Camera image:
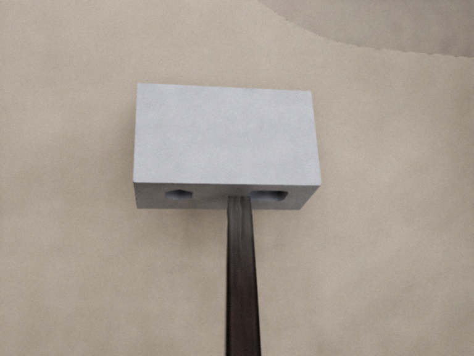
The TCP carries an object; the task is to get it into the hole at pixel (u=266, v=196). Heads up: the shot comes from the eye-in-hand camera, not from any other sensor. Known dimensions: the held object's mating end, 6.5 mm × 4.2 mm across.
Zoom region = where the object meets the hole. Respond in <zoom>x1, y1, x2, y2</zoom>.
<zoom>130, 140, 310, 320</zoom>
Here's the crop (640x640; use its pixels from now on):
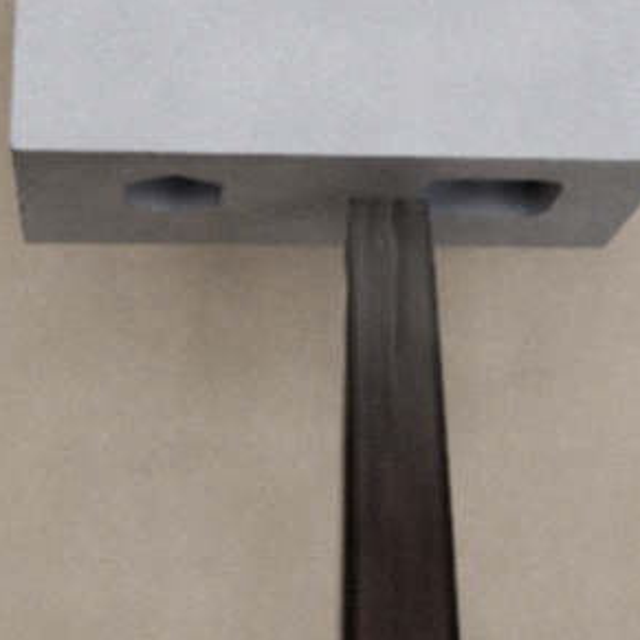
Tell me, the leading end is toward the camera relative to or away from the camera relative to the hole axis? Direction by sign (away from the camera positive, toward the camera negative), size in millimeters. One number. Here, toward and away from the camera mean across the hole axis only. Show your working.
Leading end at (388, 199), hole at (485, 198)
Gap along the axis ≈ 1.6 mm
Pushed straight in, it lands at (387, 176)
Its miss has a component of 27.4 px toward the camera
Scale that way ≈ 4.98 px/mm
Offset = 27.4 / 4.98 = 5.5 mm
Answer: -5.5
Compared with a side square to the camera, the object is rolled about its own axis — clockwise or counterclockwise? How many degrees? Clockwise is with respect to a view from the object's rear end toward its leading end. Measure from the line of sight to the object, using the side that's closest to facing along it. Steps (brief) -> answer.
Across its leading end, its midline runs from (347, 198) to (428, 200)
Square to the camera, that would run from (347, 200) to (429, 198)
So it's rolled about 8° clockwise
Answer: Clockwise, 8 deg
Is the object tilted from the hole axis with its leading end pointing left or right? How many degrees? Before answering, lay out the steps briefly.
Leading end at (388, 199)
20 mm back along its center line: (394, 503)
If it were straight, that would be at (401, 500)
The difference has a component of 7.2 px left
At about 15.94 px/mm, that's 7.2 / 15.94 = 0.5 mm
Its rear end leans asin(0.5 / 20) = 1° that way, so its leading end points right
Answer: Right, 1 deg
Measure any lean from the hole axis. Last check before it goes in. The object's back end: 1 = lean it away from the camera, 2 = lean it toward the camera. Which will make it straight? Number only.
2
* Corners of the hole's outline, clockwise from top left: (424, 178), (569, 180), (542, 217), (406, 216)
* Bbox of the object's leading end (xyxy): [346, 195, 430, 202]
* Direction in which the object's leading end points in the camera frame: [-0.02, -0.94, 0.33]
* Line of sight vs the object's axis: 73 deg
